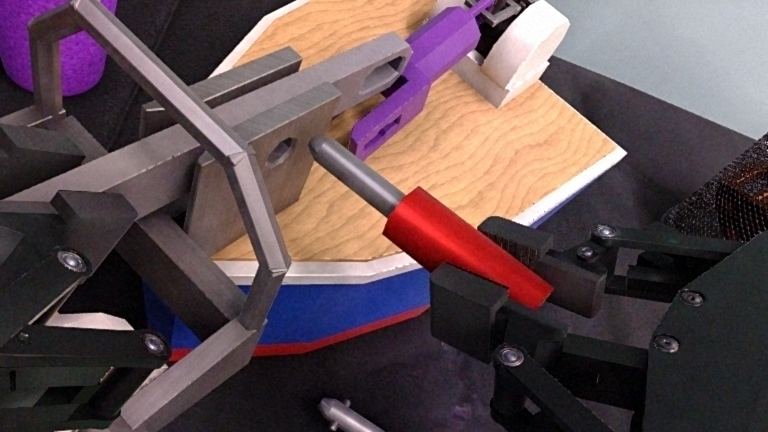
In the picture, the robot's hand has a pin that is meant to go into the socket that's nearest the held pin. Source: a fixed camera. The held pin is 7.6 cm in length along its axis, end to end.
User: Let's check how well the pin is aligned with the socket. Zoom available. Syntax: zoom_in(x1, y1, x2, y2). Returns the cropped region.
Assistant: zoom_in(220, 60, 370, 210)
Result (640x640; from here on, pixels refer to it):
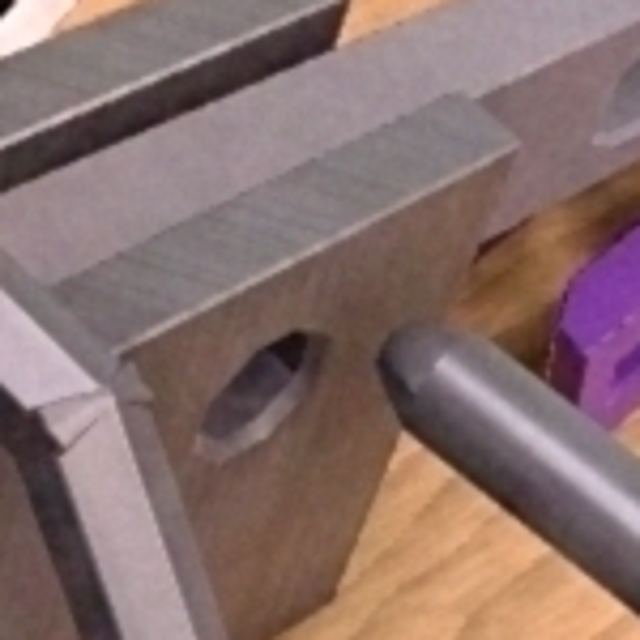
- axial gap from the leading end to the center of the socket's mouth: 3 mm
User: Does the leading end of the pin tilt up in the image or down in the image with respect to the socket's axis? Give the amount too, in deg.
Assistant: down, 5°
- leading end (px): (395, 345)
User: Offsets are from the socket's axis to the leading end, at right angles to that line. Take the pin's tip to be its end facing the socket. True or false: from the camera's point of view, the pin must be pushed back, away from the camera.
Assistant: False
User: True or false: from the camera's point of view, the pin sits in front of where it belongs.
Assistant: False
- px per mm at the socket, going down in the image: 15.4
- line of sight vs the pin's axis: 64°
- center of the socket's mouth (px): (262, 392)
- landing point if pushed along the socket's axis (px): (364, 315)
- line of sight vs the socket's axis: 68°
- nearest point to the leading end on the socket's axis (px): (294, 423)
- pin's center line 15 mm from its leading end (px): (563, 476)
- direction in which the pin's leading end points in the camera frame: [-0.75, -0.60, 0.28]
